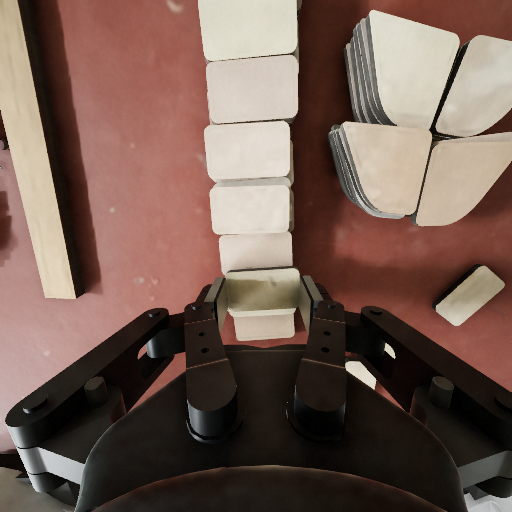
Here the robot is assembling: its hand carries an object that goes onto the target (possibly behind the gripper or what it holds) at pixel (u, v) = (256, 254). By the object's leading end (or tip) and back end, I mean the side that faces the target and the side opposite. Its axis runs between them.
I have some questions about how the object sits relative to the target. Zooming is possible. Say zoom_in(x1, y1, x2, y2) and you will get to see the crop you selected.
zoom_in(180, 230, 330, 380)
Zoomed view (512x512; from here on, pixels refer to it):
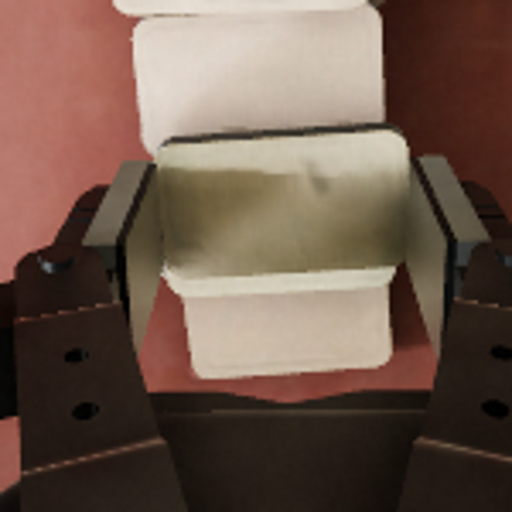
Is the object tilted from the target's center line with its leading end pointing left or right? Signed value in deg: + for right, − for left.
0
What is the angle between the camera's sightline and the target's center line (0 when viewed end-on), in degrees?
16°
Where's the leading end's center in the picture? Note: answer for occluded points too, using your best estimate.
[283, 197]
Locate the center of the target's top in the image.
[260, 82]
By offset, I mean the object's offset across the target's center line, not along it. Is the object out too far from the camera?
Yes
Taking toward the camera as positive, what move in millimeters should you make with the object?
21.8 mm
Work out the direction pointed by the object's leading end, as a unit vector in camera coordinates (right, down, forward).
[0.02, -0.31, 0.95]
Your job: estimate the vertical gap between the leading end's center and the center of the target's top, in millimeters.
5.3 mm
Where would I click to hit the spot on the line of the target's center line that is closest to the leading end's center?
[259, 90]
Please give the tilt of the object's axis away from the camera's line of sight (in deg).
26°
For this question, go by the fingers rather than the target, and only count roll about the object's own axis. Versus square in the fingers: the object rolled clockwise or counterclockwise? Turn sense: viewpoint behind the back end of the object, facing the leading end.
Counterclockwise
